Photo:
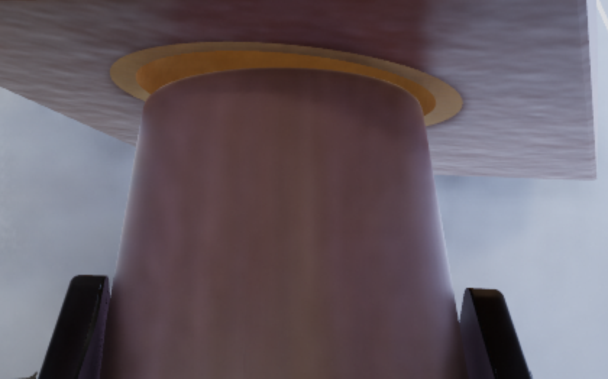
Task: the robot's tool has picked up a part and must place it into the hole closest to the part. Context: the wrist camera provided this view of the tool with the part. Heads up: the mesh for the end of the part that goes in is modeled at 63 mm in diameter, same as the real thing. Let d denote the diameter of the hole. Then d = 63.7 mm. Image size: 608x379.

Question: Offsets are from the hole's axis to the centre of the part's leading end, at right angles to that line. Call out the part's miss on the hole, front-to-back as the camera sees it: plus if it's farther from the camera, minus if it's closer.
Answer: -6 mm
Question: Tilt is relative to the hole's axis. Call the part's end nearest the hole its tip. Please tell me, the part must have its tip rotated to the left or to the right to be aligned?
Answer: To the right.
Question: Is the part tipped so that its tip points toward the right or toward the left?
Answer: Its tip points toward the left.
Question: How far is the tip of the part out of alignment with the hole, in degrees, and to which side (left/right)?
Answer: 5 degrees, left
